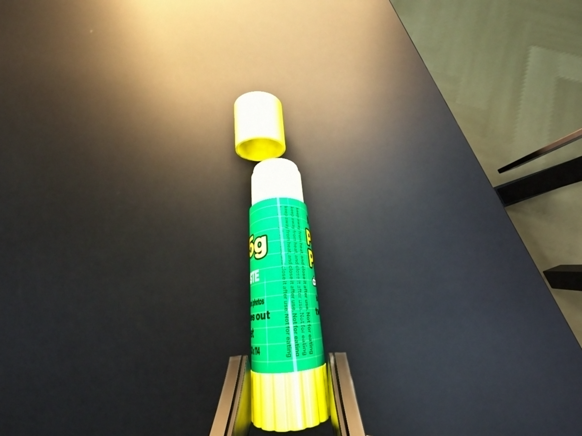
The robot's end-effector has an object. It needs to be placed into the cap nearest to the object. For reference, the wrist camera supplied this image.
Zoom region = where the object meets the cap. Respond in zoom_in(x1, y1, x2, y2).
zoom_in(110, 0, 450, 340)
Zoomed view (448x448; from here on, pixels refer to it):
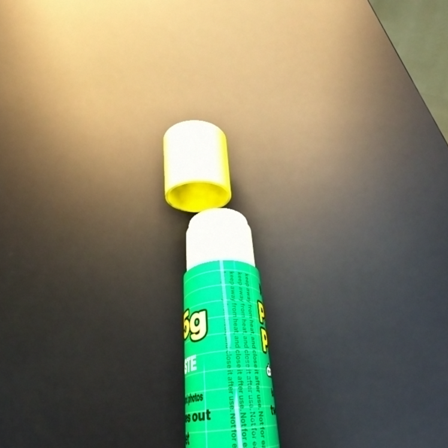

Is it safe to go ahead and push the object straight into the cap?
Not yet. Tilt the object's back end 11.9° away from the camera, pivoting on its leading end. Shift the object 7.8 mm left and 9.4 mm away from the camera. Then guide it straight in.
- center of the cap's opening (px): (198, 198)
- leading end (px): (218, 225)
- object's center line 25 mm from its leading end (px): (221, 278)
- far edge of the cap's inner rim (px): (200, 211)
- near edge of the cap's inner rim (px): (196, 182)
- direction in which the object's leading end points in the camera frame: [-0.08, -0.91, 0.40]
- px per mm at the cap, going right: 2.2
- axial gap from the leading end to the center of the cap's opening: 17.8 mm
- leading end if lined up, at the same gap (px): (200, 234)
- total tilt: 12.0°
